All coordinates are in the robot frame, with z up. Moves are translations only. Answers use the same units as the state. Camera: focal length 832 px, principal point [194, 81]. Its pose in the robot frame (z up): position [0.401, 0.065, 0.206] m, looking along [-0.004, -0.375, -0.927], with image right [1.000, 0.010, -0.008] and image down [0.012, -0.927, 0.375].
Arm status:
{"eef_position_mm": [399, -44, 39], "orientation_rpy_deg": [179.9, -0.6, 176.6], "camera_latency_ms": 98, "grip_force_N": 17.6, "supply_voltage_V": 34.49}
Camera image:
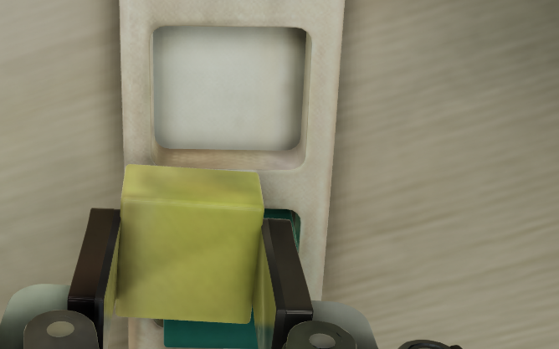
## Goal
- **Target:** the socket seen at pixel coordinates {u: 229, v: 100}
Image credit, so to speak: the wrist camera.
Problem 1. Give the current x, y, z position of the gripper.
[399, -44, 39]
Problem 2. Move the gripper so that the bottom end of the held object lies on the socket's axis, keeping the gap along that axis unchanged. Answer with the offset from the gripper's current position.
[10, 26, 0]
